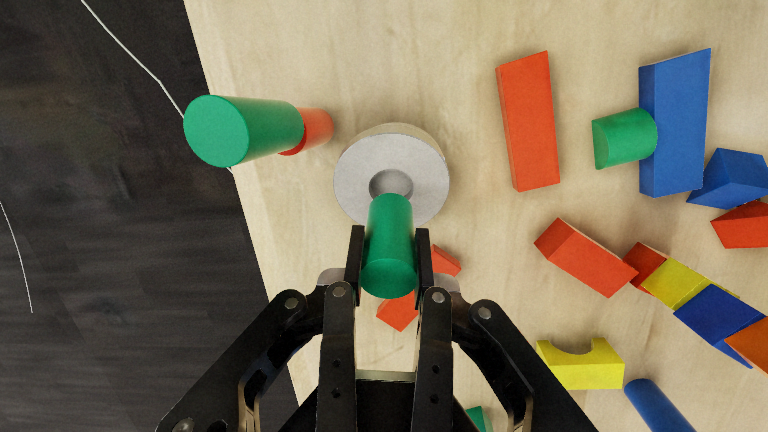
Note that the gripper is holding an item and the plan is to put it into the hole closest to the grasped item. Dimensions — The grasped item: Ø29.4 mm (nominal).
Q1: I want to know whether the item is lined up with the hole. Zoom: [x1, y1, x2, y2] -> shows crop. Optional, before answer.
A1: [330, 130, 500, 300]
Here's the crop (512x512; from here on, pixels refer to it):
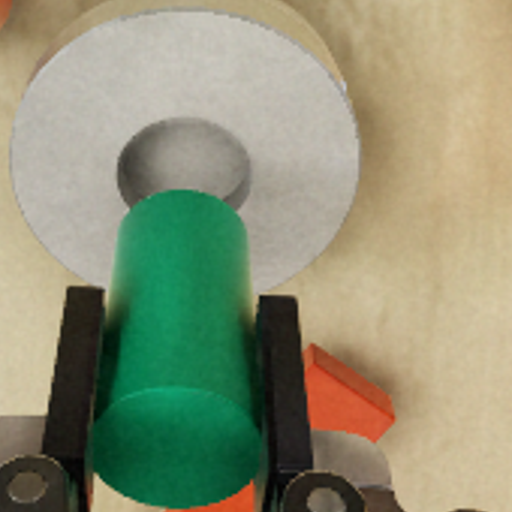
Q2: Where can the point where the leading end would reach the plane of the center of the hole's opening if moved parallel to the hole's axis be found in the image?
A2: (183, 191)
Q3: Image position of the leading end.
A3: (182, 245)
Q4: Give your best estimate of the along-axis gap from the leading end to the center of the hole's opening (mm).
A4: 21
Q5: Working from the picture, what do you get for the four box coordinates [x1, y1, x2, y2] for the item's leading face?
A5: [115, 187, 249, 297]
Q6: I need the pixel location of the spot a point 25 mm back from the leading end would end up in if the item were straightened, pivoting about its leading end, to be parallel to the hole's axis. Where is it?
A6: (180, 321)
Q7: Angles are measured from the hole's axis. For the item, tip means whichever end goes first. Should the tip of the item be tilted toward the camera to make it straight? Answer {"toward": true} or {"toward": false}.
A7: {"toward": true}
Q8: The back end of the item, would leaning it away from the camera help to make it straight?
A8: Yes
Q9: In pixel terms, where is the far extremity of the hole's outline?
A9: (183, 232)
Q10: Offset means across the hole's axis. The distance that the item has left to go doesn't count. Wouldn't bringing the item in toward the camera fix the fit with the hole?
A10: Yes
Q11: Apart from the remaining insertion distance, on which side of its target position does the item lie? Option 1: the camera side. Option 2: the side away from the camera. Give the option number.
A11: 2
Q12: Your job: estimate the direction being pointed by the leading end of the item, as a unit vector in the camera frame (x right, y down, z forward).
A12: [0.04, -0.58, 0.81]
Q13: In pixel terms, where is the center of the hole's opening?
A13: (184, 177)
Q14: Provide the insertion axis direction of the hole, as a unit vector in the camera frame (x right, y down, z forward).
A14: [0.03, -0.61, 0.79]
